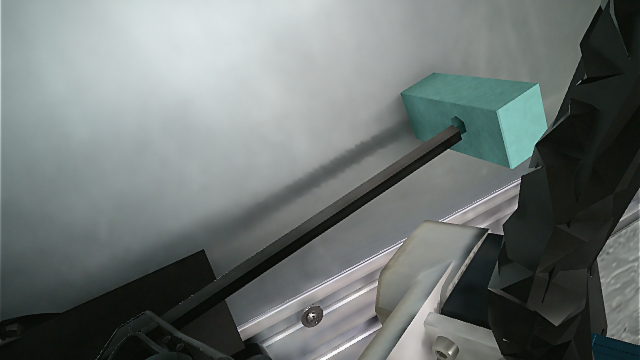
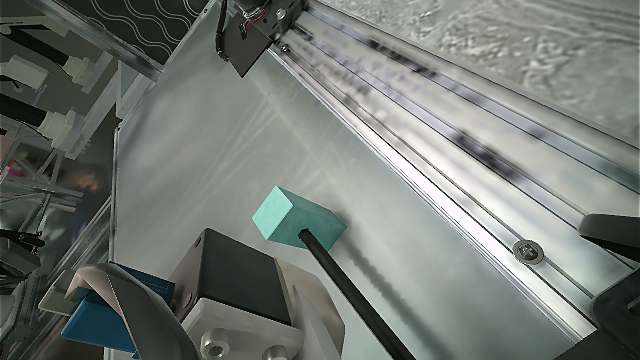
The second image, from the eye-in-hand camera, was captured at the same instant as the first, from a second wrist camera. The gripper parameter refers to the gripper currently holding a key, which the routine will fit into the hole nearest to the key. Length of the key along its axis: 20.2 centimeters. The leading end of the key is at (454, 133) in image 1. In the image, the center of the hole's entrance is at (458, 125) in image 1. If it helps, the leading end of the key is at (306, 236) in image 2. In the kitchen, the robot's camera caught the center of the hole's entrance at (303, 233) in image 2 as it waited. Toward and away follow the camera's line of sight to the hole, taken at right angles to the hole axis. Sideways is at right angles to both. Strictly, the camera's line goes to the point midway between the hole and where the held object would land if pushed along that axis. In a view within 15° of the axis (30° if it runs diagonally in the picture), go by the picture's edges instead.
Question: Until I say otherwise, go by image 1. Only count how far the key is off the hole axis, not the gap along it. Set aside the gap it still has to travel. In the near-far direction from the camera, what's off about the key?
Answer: It's too near the camera.
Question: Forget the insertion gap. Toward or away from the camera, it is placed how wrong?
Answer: Too much toward the camera
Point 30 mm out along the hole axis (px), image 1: (406, 159)
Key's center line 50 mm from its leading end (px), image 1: (364, 193)
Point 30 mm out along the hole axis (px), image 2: (329, 265)
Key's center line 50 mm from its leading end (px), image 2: (353, 296)
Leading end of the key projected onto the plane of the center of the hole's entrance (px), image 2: (302, 231)
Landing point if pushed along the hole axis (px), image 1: (463, 128)
